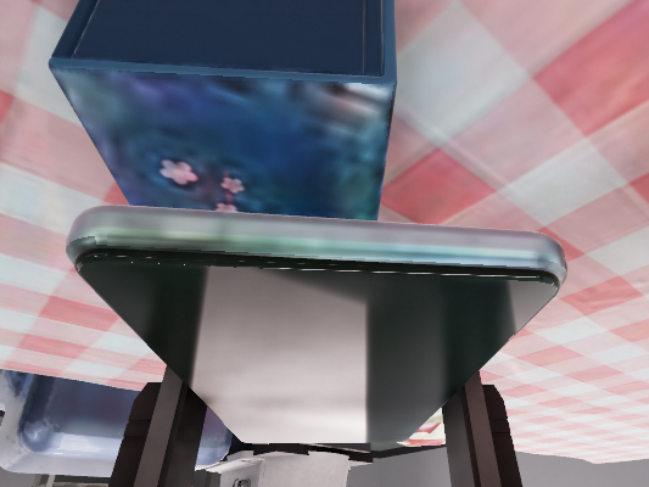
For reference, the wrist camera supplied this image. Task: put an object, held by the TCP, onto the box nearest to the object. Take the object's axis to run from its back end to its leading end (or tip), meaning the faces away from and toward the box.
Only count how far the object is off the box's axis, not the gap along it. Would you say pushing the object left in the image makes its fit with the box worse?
No
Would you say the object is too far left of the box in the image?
No
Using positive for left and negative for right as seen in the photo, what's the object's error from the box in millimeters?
-17 mm
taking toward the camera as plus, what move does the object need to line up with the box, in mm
+2 mm
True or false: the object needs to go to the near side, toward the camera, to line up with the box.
True
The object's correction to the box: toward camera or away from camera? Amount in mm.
Toward camera, 2 mm.
